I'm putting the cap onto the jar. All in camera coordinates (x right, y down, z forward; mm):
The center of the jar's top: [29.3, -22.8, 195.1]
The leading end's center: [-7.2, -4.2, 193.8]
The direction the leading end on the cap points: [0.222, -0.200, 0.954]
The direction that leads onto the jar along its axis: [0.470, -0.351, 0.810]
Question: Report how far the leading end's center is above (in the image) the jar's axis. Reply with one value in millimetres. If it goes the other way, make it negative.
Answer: -16.6
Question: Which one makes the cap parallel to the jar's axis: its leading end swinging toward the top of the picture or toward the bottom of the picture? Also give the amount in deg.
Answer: 11° up
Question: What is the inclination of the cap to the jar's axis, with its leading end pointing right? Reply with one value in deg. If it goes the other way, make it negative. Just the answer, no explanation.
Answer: -15
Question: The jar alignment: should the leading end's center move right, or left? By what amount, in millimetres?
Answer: 28.2 mm right
